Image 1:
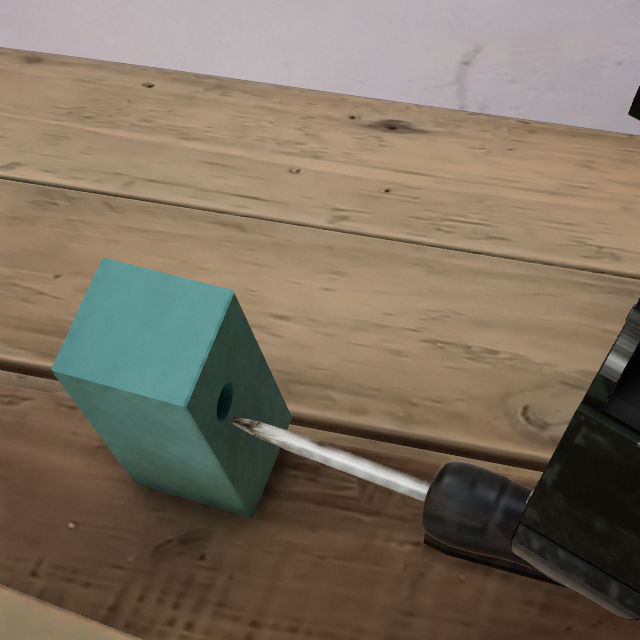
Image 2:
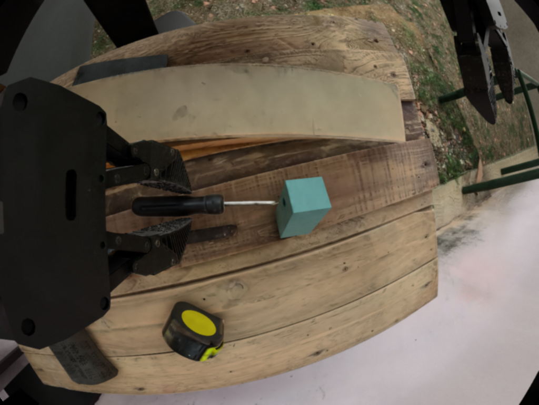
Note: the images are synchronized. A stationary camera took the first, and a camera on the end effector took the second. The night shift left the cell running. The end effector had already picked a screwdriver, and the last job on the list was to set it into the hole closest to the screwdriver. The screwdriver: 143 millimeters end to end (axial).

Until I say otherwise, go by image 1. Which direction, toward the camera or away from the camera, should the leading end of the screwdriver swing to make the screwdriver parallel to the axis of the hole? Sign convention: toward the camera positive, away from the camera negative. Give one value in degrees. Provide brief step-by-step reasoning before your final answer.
If it were straight, the screwdriver would be seen about 71° from end-on
It's seen about 67° from end-on
Its tail end leans 71 - 67 = 4° toward the camera, so its leading end points away from the camera
Final answer: 4
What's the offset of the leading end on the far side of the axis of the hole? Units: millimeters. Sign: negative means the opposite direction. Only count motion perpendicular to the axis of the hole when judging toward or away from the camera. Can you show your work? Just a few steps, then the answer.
Image 1: leading end at (233, 420), hole at (224, 402)
Image 2: leading end at (280, 202), hole at (284, 202)
Let g be the gap along the axis, d the offset away from image 1's camera, and s the offset downward in image 1
s ≈ 3.7 mm
In image 1 it looks 3.1 mm out along the axis: 0.94 g + 0.34 d = 3.1
In image 2 it looks -0.4 mm across the axis (down is positive): 0.68 d - 0.74 s = -0.4
Solving: g = 2.1 mm, d = 3.4 mm
Final answer: 3.4
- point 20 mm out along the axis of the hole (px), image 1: (303, 423)
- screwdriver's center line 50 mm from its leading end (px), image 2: (226, 203)
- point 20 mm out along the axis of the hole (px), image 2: (262, 205)
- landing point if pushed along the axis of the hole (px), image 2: (282, 202)
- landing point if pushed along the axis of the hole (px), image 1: (225, 418)
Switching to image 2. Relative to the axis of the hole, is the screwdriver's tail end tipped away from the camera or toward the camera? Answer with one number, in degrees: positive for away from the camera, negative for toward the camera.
0
